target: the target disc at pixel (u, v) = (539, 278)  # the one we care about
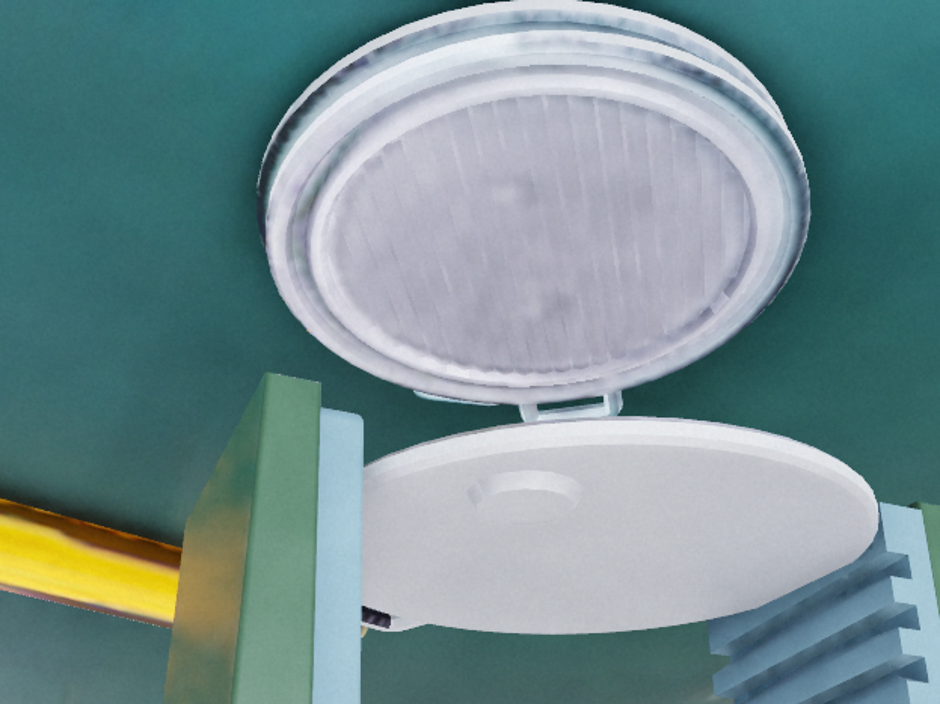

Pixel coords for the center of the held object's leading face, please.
[561, 542]
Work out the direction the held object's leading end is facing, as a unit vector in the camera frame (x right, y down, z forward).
[-0.03, -0.95, 0.31]
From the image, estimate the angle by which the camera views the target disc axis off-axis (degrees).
51.8°
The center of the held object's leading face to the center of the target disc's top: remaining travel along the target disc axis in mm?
22 mm
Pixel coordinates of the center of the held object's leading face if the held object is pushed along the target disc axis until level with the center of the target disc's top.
[542, 309]
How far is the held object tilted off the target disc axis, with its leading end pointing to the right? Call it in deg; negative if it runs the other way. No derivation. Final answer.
+2.2
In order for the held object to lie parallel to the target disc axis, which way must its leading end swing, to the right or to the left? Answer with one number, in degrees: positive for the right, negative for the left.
-2.2
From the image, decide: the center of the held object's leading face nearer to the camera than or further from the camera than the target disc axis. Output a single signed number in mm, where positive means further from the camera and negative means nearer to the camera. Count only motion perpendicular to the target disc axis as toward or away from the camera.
+4
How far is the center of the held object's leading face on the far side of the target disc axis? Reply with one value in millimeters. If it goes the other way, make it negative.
+4
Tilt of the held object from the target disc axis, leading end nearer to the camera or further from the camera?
nearer
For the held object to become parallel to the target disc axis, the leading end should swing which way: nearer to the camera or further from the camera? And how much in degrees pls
further, 7.1°
